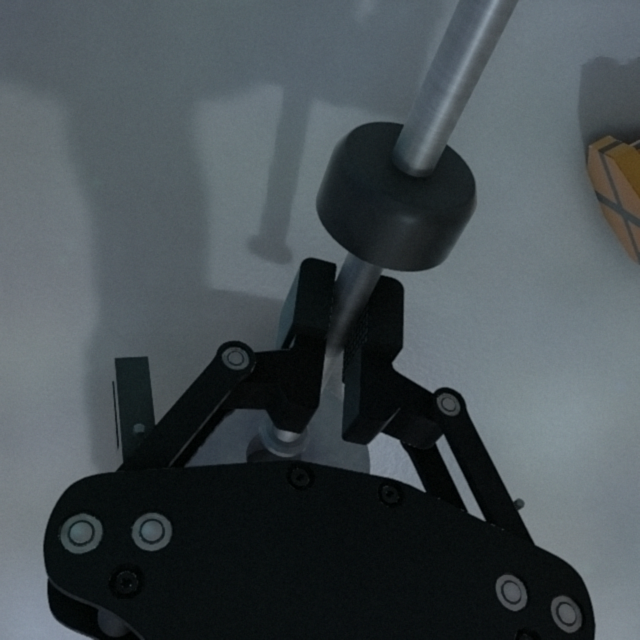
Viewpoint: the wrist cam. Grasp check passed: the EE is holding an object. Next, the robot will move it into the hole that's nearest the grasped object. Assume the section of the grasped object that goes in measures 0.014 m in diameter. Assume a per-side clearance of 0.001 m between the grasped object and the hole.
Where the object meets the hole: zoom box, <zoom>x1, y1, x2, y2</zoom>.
<zoom>210, 380, 330, 500</zoom>
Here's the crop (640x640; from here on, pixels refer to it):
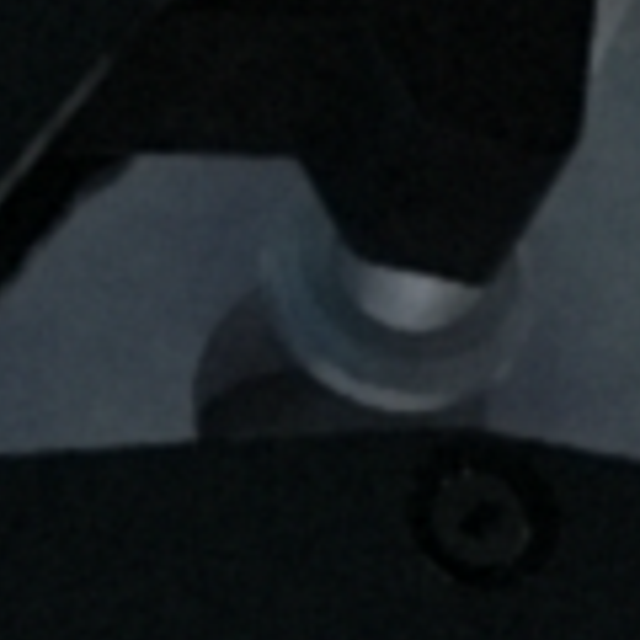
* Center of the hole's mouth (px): (341, 404)
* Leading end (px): (389, 301)
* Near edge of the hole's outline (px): (288, 536)
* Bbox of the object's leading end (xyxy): [255, 185, 520, 423]
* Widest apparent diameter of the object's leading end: 274 px
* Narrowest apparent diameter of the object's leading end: 228 px
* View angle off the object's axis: 35 degrees
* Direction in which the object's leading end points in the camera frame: [-0.28, 0.64, 0.71]
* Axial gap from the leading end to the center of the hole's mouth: 12 mm
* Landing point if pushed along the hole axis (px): (351, 394)
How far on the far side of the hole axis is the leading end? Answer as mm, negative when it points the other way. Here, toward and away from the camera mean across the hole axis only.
1
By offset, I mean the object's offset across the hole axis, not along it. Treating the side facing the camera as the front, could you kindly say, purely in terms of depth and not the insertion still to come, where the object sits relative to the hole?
Behind it
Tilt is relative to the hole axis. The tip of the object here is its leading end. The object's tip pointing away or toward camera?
toward
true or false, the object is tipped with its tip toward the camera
true
